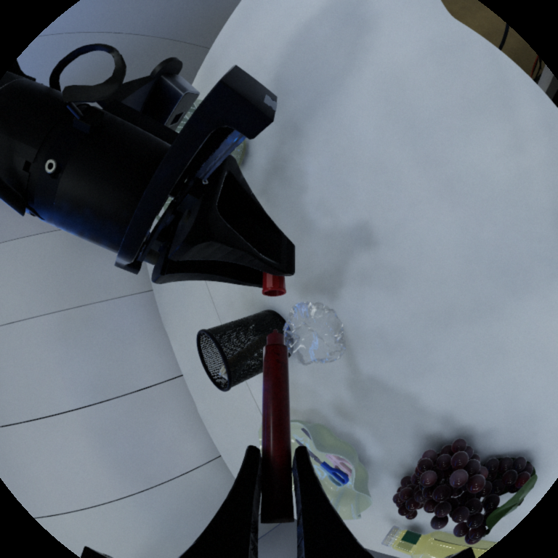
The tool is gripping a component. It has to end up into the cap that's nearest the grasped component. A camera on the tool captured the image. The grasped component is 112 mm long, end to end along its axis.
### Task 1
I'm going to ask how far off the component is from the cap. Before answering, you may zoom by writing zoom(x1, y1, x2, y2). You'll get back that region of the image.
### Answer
zoom(200, 240, 350, 390)
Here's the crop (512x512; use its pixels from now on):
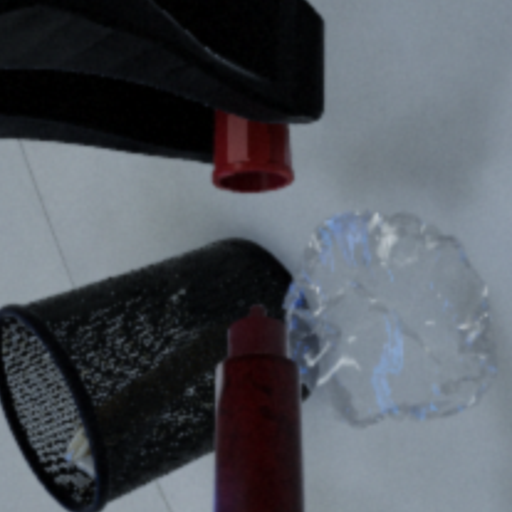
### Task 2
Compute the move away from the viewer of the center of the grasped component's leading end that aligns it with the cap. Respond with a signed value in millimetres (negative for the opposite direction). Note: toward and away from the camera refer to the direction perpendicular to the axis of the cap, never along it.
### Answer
-9.8
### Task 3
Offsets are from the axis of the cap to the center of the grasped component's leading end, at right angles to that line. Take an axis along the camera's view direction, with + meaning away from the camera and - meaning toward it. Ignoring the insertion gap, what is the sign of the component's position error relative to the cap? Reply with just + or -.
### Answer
+
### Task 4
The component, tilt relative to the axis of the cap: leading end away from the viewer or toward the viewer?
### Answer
Away
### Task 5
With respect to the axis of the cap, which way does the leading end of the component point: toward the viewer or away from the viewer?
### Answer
Away
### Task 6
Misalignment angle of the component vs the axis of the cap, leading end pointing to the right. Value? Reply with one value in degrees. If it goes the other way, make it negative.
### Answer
+1
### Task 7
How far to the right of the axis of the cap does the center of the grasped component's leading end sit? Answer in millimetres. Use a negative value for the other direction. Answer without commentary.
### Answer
+0.1
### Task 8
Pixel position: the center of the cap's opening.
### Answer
(253, 181)
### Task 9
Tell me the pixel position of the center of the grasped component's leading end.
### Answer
(258, 305)
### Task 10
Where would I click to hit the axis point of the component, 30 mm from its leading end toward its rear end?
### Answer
(258, 462)
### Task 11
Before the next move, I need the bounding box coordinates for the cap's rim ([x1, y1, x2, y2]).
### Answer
[219, 171, 286, 191]
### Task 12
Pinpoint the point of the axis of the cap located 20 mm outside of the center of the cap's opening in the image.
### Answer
(256, 294)
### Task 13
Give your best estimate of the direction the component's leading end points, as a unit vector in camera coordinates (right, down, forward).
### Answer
[-0.01, -0.74, 0.68]
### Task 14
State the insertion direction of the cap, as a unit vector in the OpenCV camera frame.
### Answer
[-0.04, -0.94, 0.35]
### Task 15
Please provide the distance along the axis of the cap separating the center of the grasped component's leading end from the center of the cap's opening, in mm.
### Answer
20.4 mm
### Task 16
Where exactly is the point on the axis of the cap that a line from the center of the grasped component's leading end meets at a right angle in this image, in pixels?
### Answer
(256, 297)
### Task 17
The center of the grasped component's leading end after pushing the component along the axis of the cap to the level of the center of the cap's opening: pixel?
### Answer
(254, 196)
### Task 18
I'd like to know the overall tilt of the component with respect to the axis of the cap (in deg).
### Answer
22 deg
